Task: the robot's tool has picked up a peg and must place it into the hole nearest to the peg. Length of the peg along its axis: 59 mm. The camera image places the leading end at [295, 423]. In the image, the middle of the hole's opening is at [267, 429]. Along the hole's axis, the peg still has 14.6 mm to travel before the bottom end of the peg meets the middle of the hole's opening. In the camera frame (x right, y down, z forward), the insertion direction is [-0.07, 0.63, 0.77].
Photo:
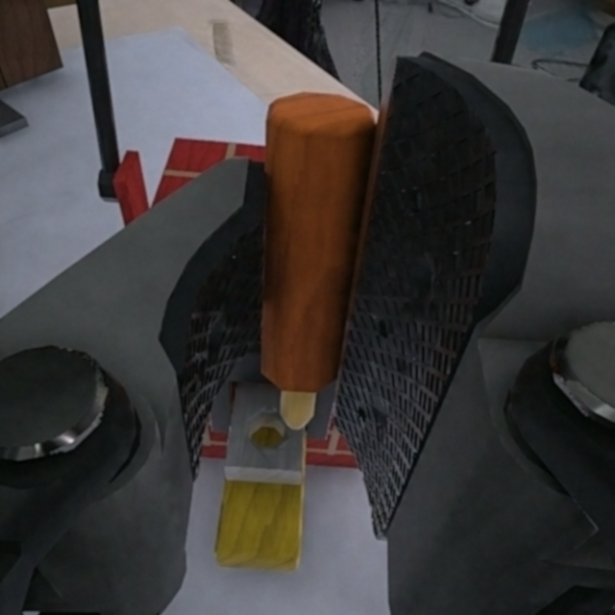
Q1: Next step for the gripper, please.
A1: Swing the peg's upper end 11 degrees towards the camera, pivoting on its leading end. Shift the peg 5.7 mm left and 5.6 mm away from the camera. Then push it straight in.
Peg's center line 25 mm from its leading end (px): [304, 323]
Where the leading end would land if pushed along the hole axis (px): [291, 455]
